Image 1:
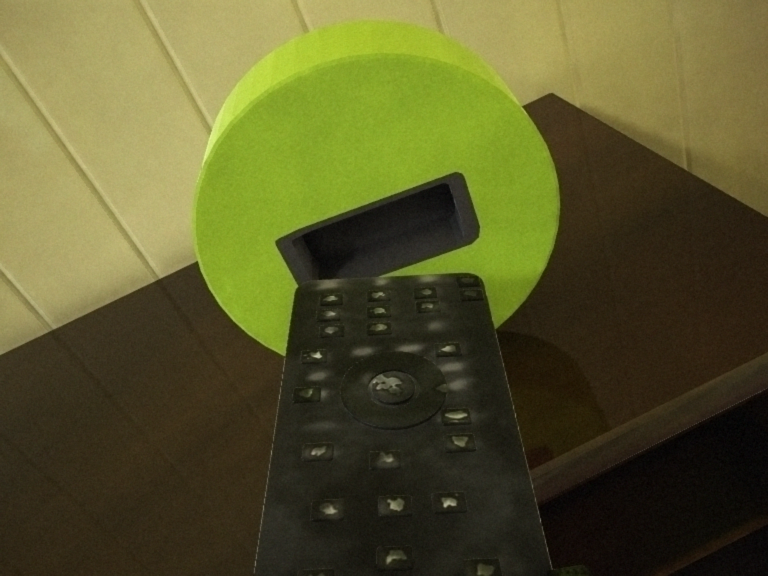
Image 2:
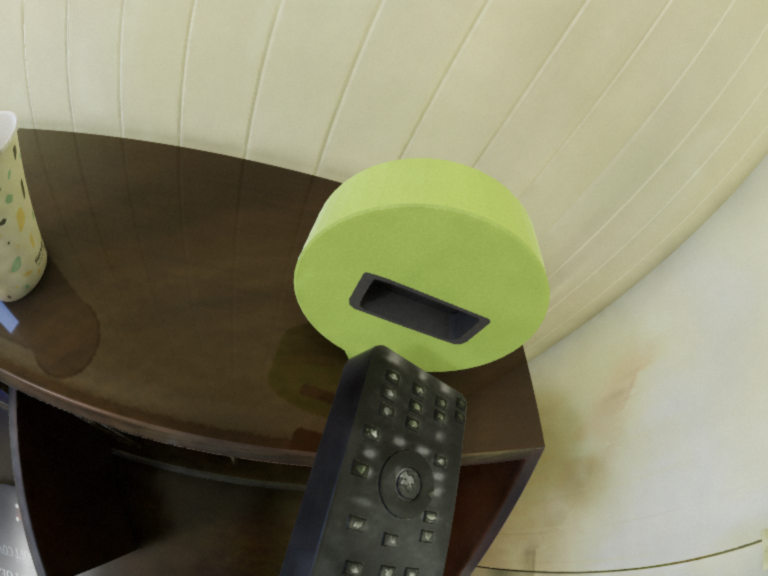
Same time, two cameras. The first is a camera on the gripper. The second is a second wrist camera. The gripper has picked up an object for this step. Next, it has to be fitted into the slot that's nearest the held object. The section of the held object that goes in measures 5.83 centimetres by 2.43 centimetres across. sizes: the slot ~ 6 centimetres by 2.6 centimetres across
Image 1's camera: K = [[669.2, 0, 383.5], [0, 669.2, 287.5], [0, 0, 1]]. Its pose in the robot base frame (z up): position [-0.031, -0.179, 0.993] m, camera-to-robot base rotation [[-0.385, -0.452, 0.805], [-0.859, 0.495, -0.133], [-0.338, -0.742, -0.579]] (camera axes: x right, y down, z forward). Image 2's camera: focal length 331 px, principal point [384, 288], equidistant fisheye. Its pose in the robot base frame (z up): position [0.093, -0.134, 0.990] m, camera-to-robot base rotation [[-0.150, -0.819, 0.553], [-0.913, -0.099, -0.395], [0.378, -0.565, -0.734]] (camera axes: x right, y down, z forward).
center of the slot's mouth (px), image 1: [380, 239]
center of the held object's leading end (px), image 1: [389, 302]
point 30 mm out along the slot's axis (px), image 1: [388, 287]
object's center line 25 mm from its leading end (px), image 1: [392, 355]
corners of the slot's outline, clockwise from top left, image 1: [289, 238], [448, 180], [468, 239], [317, 292]
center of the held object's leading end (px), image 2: [409, 377]
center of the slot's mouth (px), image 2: [419, 313]
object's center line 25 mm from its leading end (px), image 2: [400, 428]
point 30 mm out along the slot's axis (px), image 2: [414, 364]
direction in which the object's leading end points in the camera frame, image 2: [0.20, -0.71, 0.67]
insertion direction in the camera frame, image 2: [0.14, -0.75, 0.65]
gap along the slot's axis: 3.64 cm
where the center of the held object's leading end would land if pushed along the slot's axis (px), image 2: [416, 314]
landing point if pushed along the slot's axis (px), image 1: [379, 242]
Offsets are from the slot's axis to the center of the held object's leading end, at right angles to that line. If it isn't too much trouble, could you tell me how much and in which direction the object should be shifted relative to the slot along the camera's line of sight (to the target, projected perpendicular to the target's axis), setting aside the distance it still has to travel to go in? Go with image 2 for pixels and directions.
0.9 mm toward the camera
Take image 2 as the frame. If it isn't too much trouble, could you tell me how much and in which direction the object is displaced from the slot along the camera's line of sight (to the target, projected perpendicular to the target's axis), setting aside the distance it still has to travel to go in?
0.9 mm away from the camera
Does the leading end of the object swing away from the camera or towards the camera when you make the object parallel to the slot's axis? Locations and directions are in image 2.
towards
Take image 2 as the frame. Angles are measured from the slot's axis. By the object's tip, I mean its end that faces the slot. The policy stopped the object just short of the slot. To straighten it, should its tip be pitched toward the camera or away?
Its tip should be pitched toward the camera.
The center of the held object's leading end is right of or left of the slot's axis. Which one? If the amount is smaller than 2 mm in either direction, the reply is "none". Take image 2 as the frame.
none
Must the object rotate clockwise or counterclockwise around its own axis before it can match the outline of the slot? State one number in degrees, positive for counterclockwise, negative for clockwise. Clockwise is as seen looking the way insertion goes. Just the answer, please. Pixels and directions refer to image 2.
+17
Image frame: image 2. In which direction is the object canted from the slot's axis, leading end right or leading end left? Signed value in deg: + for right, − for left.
+4
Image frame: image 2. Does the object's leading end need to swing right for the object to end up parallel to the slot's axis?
no
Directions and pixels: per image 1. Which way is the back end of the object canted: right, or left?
It's canted left.
